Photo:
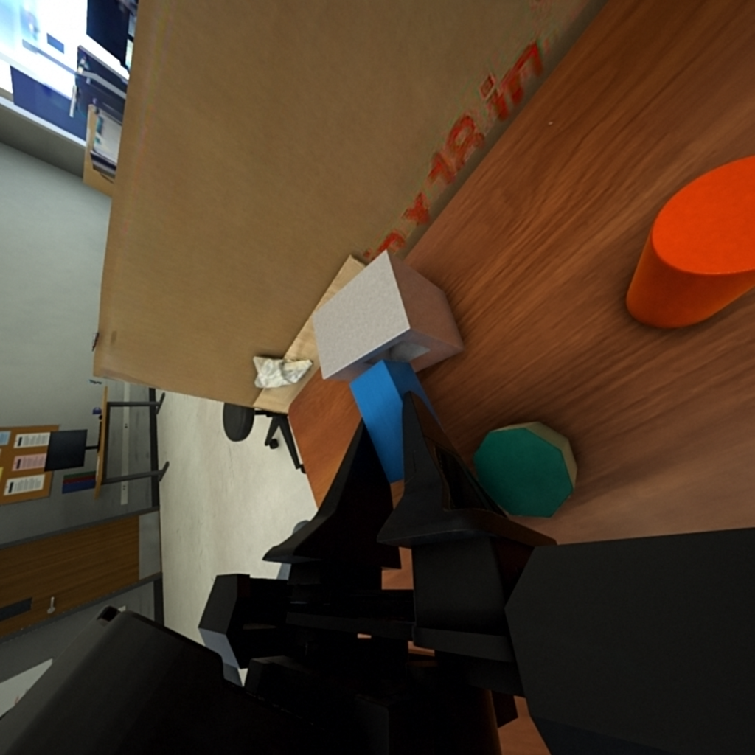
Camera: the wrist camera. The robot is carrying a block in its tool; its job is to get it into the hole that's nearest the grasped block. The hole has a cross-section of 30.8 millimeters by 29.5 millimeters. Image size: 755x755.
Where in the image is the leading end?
(379, 372)

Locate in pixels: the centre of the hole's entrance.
(398, 356)

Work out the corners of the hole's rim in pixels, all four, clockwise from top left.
(362, 363), (402, 340), (432, 349), (394, 368)

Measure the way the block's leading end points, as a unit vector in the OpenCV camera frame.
[-0.39, -0.87, 0.30]

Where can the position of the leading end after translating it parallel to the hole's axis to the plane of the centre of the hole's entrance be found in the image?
(378, 364)

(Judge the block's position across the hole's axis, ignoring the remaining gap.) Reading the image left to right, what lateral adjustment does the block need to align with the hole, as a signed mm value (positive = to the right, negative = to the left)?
+12.9 mm

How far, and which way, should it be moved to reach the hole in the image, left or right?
12.9 mm right

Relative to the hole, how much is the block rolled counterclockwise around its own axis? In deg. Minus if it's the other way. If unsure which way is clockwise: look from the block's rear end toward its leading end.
-2

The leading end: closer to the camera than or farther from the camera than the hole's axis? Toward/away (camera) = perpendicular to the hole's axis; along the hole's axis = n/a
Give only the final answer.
farther

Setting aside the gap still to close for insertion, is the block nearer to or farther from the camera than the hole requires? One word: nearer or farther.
farther

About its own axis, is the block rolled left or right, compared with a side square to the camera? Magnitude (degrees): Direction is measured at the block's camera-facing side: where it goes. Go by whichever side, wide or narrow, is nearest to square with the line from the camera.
32 deg left

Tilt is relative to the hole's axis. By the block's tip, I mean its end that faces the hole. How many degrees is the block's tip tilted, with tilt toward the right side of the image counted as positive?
-10°

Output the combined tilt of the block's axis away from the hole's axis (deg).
10
